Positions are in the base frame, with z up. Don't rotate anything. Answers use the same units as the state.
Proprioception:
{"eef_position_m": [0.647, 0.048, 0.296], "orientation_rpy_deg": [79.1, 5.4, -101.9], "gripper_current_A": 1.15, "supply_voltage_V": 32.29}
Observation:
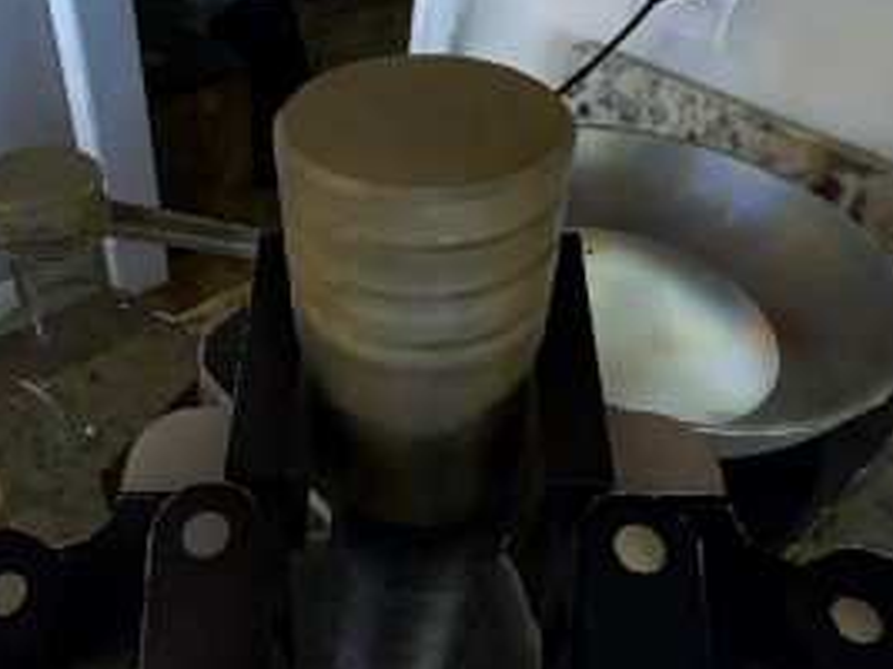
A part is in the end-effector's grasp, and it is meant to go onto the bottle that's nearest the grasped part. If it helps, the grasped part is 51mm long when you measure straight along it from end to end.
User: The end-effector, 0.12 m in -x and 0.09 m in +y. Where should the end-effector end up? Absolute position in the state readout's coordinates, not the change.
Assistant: [0.527, 0.138, 0.296]
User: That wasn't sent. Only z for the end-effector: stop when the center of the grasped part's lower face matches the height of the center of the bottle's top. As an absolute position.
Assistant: [0.647, 0.048, 0.288]
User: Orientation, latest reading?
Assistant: [79.1, 5.4, -101.9]
